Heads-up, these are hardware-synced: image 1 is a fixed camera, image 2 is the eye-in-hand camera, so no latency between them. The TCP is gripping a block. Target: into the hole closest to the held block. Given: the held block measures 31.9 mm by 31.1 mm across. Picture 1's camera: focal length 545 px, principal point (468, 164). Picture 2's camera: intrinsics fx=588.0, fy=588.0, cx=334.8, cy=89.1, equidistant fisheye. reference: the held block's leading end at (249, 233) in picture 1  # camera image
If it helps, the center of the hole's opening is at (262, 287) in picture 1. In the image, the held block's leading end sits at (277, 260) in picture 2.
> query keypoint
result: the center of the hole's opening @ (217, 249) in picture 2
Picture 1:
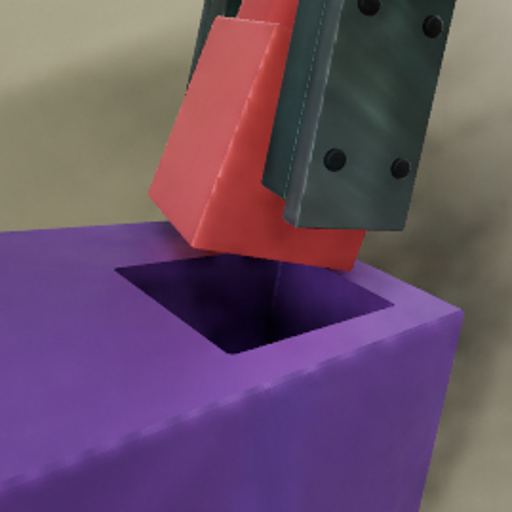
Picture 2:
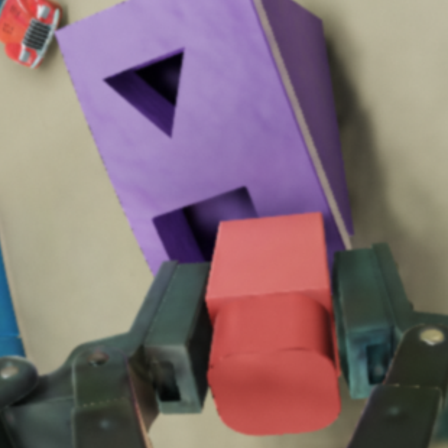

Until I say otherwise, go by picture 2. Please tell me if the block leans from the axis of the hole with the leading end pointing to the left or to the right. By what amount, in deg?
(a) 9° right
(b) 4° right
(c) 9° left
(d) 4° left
d

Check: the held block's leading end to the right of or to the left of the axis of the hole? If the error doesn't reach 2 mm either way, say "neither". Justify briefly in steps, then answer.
Leading end at (277, 260), hole at (217, 249)
Gap along the axis ≈ 3.4 mm
Pushed straight in, it lands at (277, 256)
Its miss has a component of 59.8 px to the right
Scale that way ≈ 3.16 px/mm
Offset = 59.8 / 3.16 = 18.9 mm
Answer: Right

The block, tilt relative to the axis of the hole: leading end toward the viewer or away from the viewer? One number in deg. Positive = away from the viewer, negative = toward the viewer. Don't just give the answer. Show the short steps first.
If it were straight, the block would be seen about 23° from end-on
It's seen about 33° from end-on
Its tail end leans 33 - 23 = 10° away from the viewer, so its leading end points toward the viewer
Answer: -10

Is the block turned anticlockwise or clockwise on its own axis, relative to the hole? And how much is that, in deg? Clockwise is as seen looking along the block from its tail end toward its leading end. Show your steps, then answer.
Across its leading end, its midline runs from (228, 264) to (326, 255)
Matched to the hole, that would run from (231, 274) to (324, 245)
So it's rolled about 14° clockwise
Answer: Clockwise, 14°
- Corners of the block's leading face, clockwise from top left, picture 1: (145, 194), (287, 223), (353, 272), (191, 247)
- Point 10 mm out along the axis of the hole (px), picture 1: (272, 232)
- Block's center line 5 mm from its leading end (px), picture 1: (258, 209)
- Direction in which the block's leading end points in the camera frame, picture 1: [-0.35, 0.94, -0.01]
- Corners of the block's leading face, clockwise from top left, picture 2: (219, 221), (321, 211), (331, 295), (236, 304)
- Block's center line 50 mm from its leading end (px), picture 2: (275, 371)
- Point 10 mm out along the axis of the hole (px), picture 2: (213, 261)
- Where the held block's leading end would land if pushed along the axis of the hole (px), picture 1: (246, 249)
